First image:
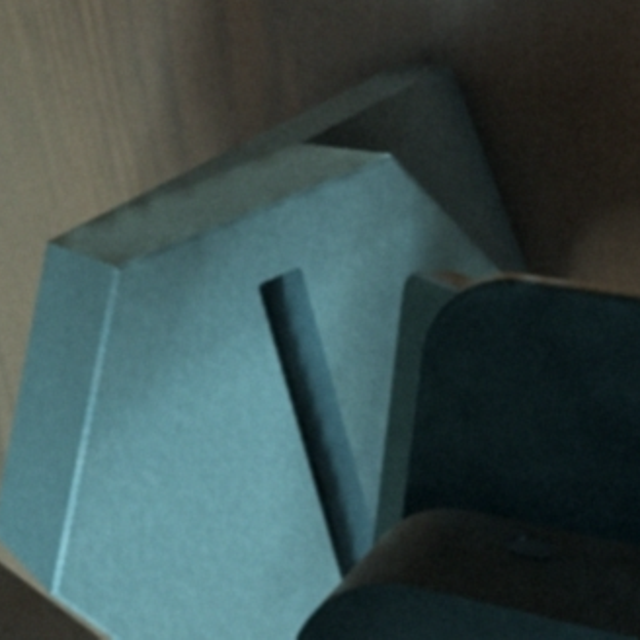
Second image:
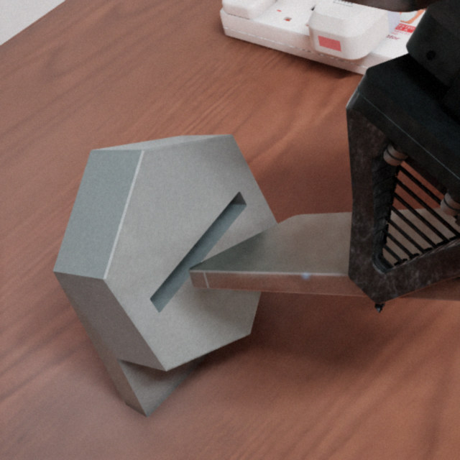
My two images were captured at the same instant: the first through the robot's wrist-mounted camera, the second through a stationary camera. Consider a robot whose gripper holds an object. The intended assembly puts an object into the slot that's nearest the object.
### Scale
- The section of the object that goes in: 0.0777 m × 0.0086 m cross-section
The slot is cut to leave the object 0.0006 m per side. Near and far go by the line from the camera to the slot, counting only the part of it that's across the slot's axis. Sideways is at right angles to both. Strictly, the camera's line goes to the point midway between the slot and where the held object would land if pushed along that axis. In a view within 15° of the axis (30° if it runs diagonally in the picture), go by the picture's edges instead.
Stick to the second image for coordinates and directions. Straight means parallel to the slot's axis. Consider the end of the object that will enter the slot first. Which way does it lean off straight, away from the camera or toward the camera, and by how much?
Away from the camera, 5°
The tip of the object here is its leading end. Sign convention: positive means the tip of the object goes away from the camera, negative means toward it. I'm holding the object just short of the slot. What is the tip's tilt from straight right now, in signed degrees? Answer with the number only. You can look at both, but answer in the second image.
5
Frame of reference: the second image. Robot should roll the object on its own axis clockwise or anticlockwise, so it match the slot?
anticlockwise
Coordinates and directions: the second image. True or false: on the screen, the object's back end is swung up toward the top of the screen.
True
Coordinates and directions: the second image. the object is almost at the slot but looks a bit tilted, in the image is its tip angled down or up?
its tip is angled down.
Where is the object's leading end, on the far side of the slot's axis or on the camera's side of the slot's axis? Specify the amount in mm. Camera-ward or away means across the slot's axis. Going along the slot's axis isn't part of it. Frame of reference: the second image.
Far side, 3 mm
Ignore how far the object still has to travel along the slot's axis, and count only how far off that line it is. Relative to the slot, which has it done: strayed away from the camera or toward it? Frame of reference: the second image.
away
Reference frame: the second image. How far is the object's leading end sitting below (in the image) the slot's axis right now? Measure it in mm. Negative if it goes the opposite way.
-2
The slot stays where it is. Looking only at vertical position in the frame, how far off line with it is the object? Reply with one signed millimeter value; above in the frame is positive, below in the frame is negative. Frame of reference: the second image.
+2 mm
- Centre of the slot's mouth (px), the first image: (330, 457)
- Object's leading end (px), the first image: (400, 475)
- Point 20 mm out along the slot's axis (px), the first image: (384, 485)
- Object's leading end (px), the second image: (245, 249)
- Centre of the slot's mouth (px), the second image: (201, 249)
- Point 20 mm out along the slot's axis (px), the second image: (231, 252)
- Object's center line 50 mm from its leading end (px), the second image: (326, 248)
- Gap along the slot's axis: 26 mm
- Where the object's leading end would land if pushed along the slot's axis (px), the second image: (205, 244)
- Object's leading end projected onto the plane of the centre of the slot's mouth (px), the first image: (327, 439)
